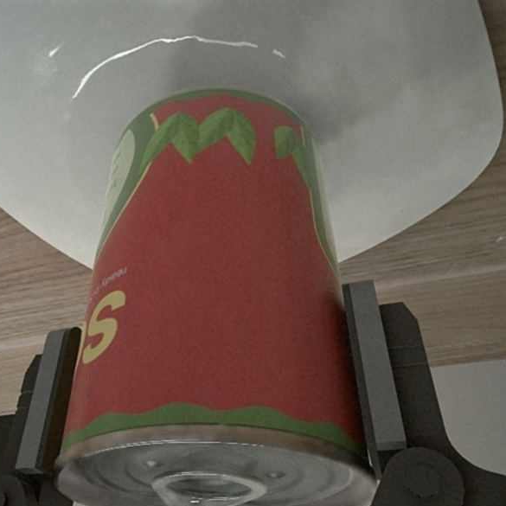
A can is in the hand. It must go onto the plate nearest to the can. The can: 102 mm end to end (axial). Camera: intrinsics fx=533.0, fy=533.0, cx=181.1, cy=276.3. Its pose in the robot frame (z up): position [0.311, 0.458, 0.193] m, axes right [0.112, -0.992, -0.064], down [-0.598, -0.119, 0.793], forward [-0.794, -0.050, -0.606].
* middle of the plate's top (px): [197, 165]
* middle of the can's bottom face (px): [215, 167]
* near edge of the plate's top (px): [203, 20]
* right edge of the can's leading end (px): [314, 171]
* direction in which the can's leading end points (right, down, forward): [0.05, -0.81, 0.59]
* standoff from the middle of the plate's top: 28.9 mm
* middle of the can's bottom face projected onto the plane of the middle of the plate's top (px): [217, 113]
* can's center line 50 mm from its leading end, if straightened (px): [210, 291]
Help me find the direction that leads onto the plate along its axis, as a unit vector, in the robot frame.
[0.00, 0.00, -1.00]
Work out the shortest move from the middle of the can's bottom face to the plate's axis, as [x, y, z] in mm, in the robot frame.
[-24.7, 3.8, 0.0]
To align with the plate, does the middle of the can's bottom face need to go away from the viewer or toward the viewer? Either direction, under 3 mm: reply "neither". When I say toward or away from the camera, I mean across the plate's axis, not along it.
away
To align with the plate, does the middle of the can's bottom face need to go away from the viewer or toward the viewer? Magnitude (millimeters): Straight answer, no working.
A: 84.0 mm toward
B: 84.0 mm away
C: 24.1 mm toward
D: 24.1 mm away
D
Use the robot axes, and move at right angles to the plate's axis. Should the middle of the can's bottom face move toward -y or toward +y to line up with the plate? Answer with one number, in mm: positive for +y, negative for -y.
3.8
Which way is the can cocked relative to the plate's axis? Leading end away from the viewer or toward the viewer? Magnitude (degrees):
toward, 1°
